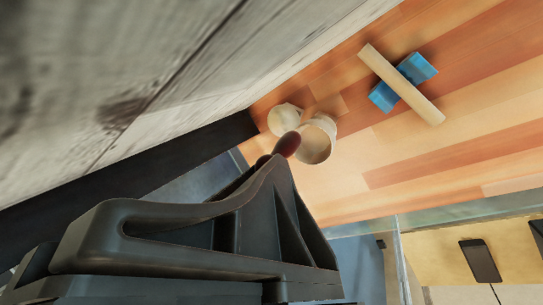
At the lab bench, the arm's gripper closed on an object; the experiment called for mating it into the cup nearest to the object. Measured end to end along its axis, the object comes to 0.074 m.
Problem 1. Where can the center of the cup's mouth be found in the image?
(309, 145)
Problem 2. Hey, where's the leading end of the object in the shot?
(293, 138)
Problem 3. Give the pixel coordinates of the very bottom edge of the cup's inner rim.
(308, 164)
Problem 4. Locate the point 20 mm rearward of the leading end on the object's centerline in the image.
(286, 145)
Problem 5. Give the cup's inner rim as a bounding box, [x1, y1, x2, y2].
[290, 125, 331, 164]
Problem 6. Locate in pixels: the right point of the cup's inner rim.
(331, 149)
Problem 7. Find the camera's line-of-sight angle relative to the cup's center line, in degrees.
25
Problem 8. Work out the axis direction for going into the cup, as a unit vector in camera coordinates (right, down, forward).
[0.39, -0.38, 0.83]
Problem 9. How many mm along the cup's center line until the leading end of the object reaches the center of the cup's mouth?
24.6 mm
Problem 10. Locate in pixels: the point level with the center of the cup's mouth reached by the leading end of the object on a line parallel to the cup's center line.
(300, 131)
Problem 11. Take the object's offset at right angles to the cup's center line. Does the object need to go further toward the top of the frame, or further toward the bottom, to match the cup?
Further toward the bottom
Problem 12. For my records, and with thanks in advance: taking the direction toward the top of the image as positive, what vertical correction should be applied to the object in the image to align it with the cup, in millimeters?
-15.1 mm
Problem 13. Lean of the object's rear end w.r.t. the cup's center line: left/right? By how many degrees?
1° right
